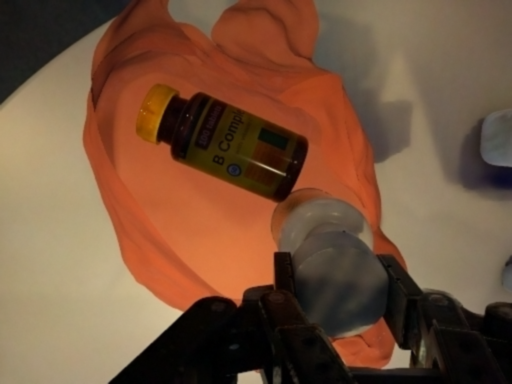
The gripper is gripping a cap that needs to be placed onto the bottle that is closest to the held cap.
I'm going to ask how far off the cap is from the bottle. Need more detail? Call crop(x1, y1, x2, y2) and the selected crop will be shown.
crop(230, 160, 430, 360)
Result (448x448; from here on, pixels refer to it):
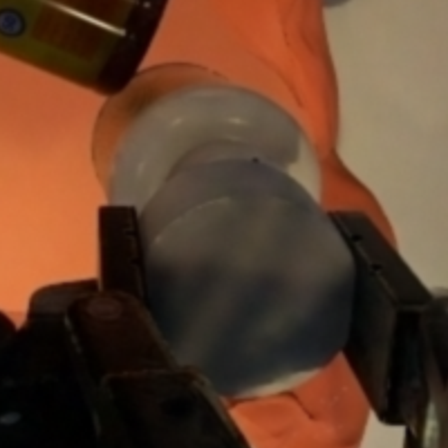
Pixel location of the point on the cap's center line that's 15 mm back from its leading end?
(242, 289)
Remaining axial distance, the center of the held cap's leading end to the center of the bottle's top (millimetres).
34 mm
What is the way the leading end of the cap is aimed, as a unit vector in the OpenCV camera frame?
[0.03, -0.26, 0.97]
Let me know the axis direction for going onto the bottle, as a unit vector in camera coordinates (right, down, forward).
[-0.04, -0.10, 0.99]
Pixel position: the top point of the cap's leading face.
(233, 159)
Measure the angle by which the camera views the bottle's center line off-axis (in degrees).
21°
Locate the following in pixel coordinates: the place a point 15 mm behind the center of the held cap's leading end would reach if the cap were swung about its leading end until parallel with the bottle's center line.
(248, 277)
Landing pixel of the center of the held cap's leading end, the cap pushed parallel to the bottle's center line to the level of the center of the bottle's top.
(195, 206)
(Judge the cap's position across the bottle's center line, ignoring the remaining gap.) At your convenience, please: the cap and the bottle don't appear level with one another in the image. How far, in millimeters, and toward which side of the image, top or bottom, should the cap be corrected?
Toward the bottom, 3 mm
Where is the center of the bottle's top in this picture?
(238, 217)
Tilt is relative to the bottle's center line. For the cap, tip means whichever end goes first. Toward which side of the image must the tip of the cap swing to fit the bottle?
Left
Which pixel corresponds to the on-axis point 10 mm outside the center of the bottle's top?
(249, 229)
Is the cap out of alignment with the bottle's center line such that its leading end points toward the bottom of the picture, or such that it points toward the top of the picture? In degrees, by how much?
Up, 9°
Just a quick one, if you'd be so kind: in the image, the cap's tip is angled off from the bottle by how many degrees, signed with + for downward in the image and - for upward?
-9°
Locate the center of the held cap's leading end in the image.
(229, 251)
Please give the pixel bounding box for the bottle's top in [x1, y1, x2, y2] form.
[172, 152, 303, 281]
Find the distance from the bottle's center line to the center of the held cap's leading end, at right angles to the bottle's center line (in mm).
11 mm
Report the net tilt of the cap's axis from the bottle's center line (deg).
10°
